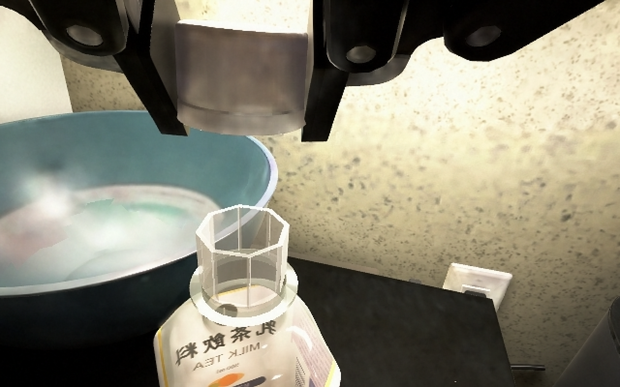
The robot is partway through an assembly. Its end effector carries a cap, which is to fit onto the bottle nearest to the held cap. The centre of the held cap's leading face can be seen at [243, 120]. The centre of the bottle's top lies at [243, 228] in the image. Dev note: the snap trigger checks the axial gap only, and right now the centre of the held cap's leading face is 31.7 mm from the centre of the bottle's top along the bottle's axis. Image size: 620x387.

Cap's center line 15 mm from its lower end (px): [244, 57]
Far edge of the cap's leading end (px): [243, 107]
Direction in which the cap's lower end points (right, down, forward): [-0.08, 0.92, 0.39]
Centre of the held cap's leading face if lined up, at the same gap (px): [243, 123]
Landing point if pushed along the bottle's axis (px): [244, 223]
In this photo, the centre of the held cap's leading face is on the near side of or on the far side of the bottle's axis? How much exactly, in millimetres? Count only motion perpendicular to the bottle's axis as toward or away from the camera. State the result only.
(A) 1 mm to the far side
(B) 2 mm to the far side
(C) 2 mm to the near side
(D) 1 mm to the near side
B
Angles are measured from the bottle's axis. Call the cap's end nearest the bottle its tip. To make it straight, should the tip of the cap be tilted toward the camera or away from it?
The tip should be tilted 7° away from the camera.
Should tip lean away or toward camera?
away
